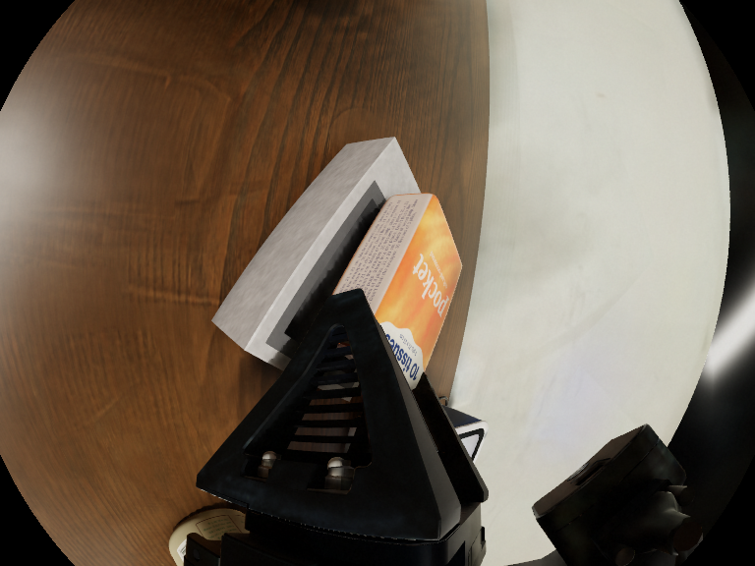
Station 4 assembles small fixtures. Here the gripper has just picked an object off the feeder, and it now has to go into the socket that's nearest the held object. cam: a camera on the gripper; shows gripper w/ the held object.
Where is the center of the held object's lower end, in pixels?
(377, 289)

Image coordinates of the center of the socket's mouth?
(360, 292)

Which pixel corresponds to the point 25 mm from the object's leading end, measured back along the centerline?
(425, 297)

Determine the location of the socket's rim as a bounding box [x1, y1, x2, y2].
[283, 197, 411, 376]

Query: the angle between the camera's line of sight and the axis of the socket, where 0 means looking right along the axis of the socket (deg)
51°

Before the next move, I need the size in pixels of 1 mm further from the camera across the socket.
1.3

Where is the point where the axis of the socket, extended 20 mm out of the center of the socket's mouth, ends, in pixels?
(394, 301)

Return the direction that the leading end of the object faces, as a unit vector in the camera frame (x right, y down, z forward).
[-0.81, -0.13, 0.58]

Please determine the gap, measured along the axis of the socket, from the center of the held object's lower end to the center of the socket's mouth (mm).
9.6 mm

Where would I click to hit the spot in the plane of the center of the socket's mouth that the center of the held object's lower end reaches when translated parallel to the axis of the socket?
(362, 285)

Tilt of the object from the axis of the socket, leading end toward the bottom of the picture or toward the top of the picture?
down

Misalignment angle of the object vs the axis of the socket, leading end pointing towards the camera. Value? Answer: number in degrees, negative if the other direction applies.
1

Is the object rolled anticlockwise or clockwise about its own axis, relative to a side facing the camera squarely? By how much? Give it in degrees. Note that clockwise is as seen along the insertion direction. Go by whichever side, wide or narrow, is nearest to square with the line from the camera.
clockwise, 27°
